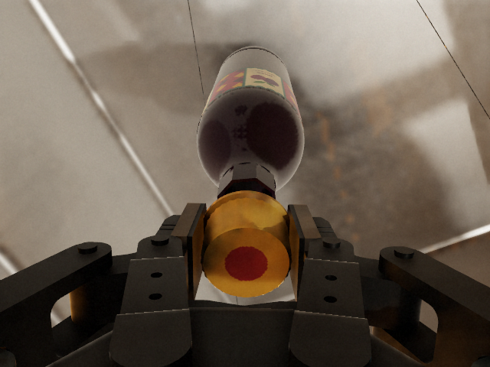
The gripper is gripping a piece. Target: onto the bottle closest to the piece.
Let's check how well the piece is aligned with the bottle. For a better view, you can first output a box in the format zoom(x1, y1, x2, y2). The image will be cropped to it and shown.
zoom(170, 150, 330, 310)
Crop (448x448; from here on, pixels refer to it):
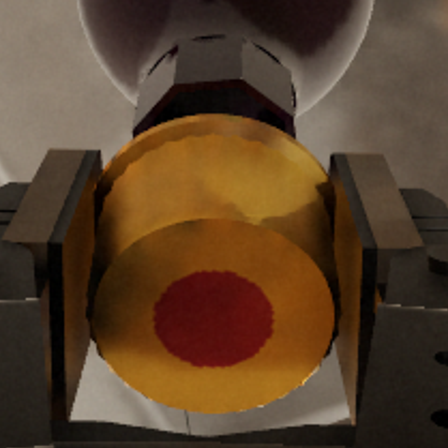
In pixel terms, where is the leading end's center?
(214, 225)
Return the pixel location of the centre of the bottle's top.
(216, 153)
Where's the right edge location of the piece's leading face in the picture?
(340, 230)
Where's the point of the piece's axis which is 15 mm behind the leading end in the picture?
(213, 294)
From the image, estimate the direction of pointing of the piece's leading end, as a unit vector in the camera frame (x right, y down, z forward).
[0.01, -0.45, 0.89]
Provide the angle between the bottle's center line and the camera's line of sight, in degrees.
29°
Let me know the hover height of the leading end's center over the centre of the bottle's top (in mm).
26 mm
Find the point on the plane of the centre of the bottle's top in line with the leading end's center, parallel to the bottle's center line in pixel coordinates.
(219, 131)
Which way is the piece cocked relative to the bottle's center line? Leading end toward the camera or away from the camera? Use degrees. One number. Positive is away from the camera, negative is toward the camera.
-1
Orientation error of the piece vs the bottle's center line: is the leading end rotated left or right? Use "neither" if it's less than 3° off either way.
neither
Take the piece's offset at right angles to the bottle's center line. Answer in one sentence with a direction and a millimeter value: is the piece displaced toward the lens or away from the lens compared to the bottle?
It is displaced 4 mm toward the lens.
